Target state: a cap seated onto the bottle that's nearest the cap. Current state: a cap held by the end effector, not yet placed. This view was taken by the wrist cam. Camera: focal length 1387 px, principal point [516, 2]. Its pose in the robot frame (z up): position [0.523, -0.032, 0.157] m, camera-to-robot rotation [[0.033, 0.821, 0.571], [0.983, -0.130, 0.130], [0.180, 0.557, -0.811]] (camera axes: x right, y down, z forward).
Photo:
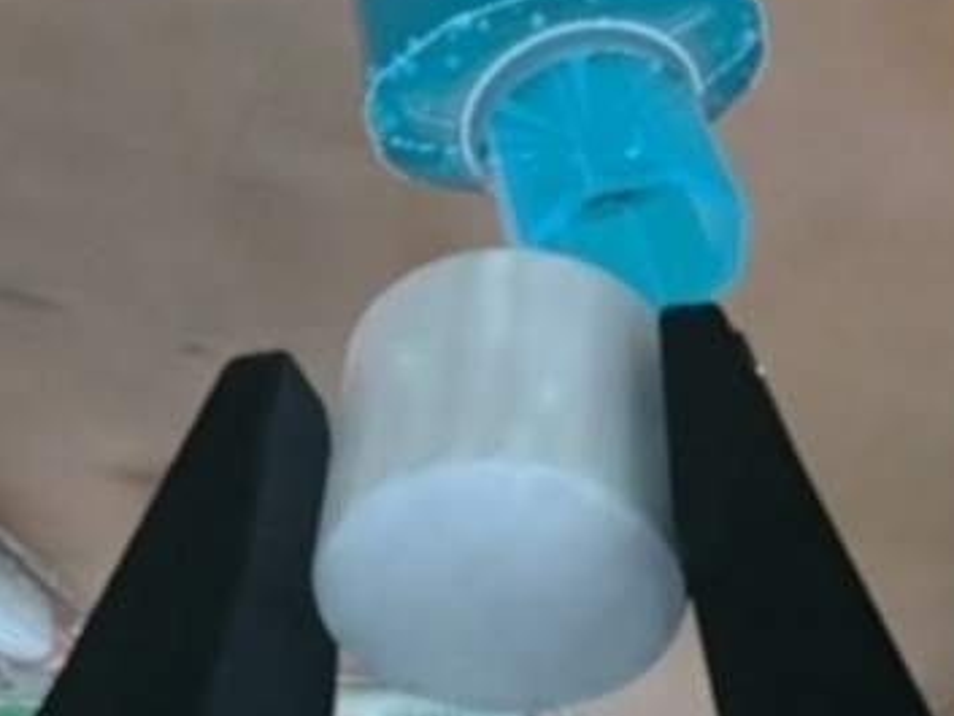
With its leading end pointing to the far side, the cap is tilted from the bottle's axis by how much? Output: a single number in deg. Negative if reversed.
8
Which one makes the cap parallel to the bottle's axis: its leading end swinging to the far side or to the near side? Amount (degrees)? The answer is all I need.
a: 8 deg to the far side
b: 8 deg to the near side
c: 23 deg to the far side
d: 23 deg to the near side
b
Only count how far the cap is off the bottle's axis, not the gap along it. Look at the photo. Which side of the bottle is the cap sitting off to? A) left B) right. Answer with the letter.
A
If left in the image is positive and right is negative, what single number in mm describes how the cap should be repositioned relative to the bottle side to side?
-10.6 mm
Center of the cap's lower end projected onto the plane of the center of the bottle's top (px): [495, 299]
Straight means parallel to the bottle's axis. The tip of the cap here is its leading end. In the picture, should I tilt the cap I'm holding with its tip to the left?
Yes
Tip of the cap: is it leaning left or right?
Right.
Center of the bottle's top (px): [632, 258]
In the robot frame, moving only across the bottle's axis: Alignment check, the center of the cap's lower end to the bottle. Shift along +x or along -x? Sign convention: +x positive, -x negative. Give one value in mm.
-2.0
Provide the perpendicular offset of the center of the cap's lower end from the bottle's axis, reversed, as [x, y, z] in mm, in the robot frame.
[-2.0, 10.4, 0.0]
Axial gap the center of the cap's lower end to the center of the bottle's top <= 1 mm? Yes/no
No
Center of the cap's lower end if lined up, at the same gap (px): [658, 332]
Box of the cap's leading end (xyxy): [347, 245, 679, 492]
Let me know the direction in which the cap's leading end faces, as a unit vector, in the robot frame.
[0.10, 0.22, -0.97]
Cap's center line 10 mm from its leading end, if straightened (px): [541, 498]
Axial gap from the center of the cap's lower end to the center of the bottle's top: 7.3 mm
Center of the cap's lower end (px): [513, 376]
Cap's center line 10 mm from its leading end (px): [506, 490]
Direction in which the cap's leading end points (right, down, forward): [0.04, -0.49, 0.87]
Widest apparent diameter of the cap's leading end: 332 px
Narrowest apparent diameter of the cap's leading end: 246 px
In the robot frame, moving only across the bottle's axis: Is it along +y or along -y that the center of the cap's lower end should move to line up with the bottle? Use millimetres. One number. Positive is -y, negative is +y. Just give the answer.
-10.4
